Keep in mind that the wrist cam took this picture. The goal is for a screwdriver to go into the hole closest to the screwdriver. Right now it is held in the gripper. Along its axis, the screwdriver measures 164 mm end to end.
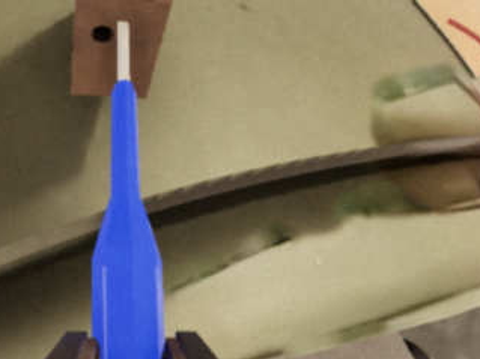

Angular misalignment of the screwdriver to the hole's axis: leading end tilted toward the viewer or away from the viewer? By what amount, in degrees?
6° toward
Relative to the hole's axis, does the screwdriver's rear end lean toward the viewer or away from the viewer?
Away
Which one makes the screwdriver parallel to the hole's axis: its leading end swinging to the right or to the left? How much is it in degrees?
0°
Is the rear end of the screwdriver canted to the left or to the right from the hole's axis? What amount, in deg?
0°
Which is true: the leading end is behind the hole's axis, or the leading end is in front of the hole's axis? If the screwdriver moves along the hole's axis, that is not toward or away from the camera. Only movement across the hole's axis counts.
In front
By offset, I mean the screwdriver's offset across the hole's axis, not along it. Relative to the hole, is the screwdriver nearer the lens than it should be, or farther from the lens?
Nearer
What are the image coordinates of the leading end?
(123, 21)
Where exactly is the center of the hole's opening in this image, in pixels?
(102, 34)
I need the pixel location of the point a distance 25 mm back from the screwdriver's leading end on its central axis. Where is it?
(123, 79)
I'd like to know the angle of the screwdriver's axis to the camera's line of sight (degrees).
39
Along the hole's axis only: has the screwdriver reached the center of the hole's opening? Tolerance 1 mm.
Yes
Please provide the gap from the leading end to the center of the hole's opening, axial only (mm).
0.4
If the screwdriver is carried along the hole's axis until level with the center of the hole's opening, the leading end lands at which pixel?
(123, 21)
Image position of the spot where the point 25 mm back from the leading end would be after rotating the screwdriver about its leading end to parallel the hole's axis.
(124, 72)
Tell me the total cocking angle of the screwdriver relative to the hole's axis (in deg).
6
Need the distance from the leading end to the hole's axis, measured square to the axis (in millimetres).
7.7
